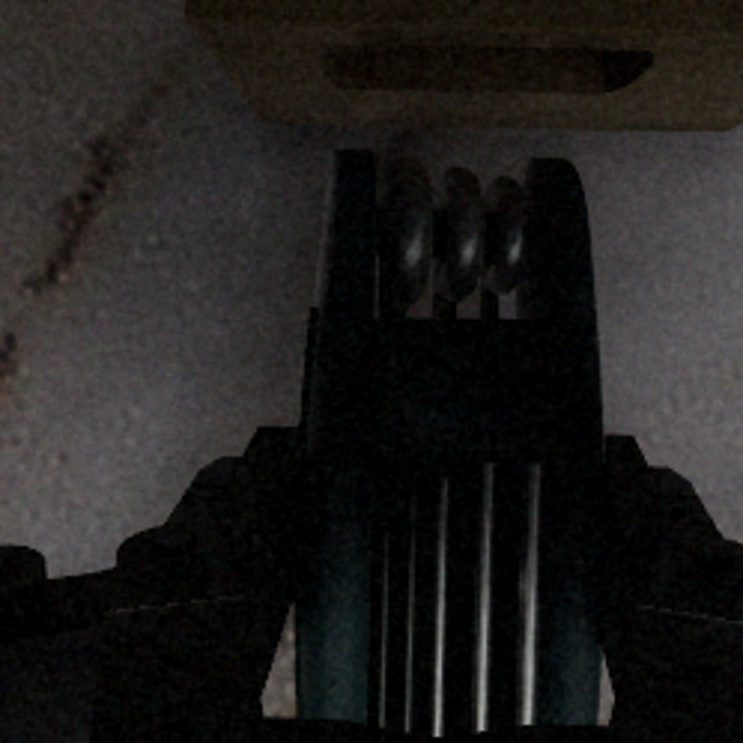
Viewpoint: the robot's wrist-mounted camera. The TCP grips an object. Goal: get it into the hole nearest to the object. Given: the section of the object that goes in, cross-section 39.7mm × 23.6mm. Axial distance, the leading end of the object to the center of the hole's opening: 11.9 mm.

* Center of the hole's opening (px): (484, 71)
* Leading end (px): (453, 154)
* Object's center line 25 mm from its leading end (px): (449, 328)
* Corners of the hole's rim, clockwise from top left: (317, 42), (670, 50), (617, 94), (329, 88)
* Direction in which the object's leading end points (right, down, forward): [0.02, -1.00, 0.03]
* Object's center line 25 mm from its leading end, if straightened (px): (451, 328)
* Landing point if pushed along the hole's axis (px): (453, 71)

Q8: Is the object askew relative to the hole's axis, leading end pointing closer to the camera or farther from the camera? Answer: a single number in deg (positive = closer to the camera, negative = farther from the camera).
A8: -0.7

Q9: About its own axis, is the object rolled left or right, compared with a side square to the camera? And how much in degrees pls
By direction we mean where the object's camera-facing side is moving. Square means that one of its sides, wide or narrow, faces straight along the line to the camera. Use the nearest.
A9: 11.7° right

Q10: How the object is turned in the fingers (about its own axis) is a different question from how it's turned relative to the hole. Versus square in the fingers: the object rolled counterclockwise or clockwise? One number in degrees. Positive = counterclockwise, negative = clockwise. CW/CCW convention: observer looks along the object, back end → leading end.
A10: -11.8

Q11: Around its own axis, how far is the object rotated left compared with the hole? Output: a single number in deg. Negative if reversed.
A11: -7.9

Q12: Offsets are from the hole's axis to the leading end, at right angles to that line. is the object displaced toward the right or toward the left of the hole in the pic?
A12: toward the left

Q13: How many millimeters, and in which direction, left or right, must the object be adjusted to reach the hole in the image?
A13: 4.3 mm, right
